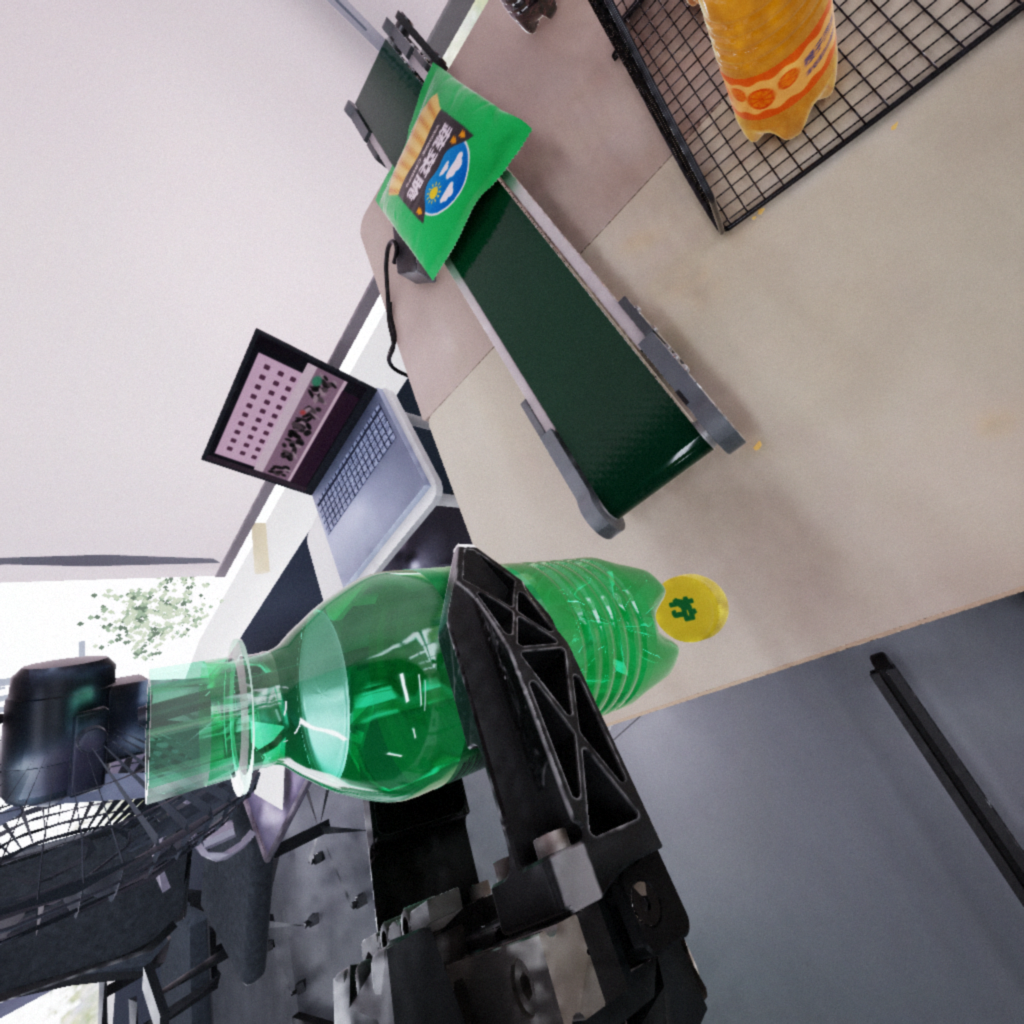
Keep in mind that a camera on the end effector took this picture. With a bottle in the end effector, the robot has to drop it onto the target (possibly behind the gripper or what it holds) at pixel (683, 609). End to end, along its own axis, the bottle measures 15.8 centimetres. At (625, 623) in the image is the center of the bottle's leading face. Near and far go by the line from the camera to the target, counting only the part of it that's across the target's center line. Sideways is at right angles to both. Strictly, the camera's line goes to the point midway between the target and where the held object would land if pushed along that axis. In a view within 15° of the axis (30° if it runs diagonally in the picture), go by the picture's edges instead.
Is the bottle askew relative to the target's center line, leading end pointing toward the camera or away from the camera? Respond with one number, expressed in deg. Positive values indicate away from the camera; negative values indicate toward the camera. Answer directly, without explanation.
-10

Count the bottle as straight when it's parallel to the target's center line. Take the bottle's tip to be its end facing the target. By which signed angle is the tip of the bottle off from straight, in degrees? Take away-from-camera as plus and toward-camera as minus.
-10°

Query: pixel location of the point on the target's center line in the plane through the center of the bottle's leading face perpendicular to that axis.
(664, 614)

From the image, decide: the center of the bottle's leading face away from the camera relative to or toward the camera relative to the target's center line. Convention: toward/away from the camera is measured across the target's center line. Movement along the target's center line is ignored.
Away

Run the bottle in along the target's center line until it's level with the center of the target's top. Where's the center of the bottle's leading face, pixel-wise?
(645, 617)

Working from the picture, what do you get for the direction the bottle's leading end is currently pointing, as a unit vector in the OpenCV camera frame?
[0.76, 0.02, 0.64]

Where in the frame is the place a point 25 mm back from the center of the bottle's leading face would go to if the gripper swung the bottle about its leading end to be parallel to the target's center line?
(596, 631)

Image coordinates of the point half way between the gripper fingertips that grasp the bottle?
(424, 609)

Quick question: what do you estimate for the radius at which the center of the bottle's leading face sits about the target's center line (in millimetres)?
18.0 mm
